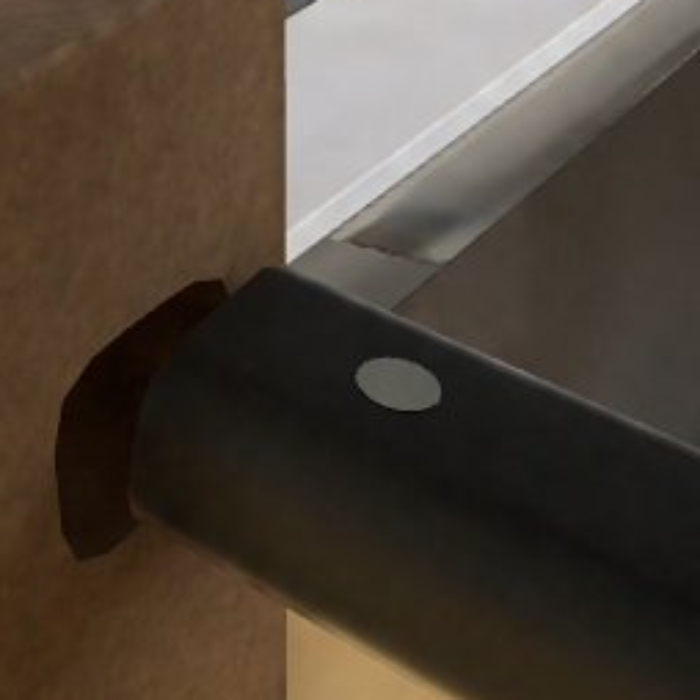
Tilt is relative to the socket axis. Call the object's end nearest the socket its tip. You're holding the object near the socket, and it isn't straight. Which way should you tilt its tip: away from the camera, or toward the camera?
away

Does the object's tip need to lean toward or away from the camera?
It needs to lean away from the camera.

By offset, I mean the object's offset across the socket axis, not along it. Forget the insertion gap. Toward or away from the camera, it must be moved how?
Toward the camera

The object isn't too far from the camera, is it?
Yes, it is.

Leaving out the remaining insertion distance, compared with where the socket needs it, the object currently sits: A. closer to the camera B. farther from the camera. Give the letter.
B

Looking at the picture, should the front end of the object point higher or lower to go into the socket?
lower

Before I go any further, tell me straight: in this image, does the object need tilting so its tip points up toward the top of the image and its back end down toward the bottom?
No

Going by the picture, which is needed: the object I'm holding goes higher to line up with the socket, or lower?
lower

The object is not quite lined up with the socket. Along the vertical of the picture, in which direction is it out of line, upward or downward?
Upward

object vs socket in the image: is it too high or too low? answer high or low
high
